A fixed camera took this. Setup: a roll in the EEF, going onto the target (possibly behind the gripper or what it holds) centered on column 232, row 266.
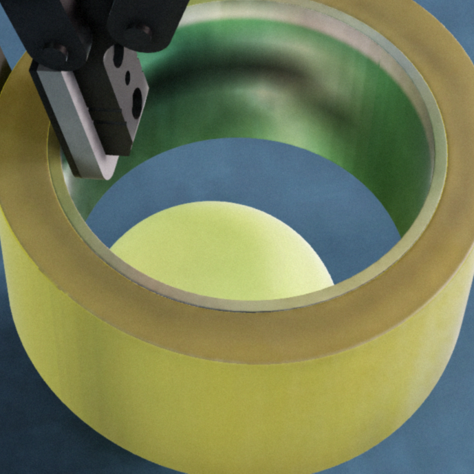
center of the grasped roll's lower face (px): [241, 271]
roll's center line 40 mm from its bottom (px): [246, 166]
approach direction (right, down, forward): [-0.15, 0.54, 0.83]
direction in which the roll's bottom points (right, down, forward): [-0.01, 0.57, 0.82]
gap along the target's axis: 11.2 mm
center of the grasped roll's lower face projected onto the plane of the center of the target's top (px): [233, 296]
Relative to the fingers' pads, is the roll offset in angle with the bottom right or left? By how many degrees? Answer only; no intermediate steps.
left, 13°
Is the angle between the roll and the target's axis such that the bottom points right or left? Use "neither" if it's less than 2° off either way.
right
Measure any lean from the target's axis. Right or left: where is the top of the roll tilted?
left
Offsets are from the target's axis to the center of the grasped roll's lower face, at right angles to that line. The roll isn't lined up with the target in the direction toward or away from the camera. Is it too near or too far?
Too near
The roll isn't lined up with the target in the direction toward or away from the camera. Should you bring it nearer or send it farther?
Farther
